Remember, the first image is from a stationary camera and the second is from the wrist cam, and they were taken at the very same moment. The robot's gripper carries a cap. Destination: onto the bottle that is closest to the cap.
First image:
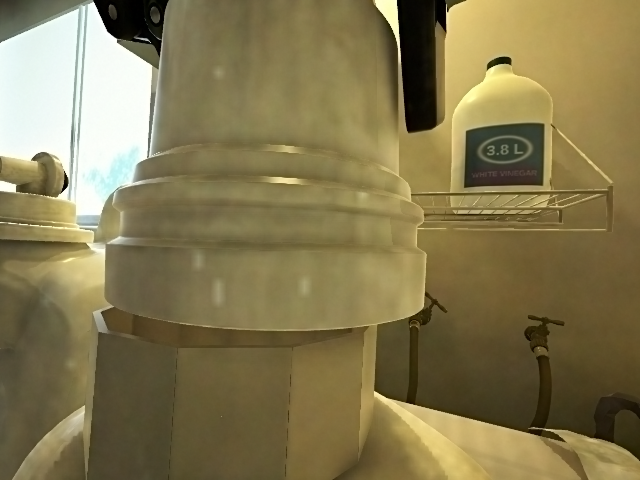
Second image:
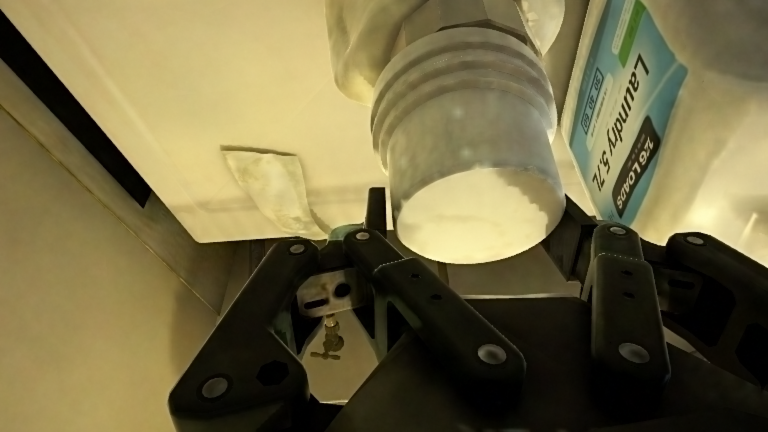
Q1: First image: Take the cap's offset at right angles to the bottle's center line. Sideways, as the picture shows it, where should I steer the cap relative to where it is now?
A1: Further left
